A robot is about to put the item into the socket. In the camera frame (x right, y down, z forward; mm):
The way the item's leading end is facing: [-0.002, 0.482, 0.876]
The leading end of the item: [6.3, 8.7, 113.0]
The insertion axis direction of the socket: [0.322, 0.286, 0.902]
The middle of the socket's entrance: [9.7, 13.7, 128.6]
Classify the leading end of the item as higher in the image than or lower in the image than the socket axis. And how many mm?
0.0 mm

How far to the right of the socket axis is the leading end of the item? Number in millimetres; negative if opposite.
2.0

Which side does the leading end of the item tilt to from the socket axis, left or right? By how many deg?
19° left

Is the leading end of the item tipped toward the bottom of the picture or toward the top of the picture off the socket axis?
down
